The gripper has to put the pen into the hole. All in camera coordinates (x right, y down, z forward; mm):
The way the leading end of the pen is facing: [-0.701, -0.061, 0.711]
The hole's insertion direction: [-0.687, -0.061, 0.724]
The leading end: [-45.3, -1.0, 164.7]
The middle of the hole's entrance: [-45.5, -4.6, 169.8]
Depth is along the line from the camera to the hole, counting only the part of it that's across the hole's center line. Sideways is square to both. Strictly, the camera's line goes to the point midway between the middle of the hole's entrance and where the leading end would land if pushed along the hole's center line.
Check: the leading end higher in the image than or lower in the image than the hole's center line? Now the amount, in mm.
Lower, 3.6 mm
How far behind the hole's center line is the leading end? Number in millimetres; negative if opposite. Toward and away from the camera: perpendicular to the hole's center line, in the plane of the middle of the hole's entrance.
-3.1
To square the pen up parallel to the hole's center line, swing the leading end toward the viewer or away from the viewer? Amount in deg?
Away, 1 degree
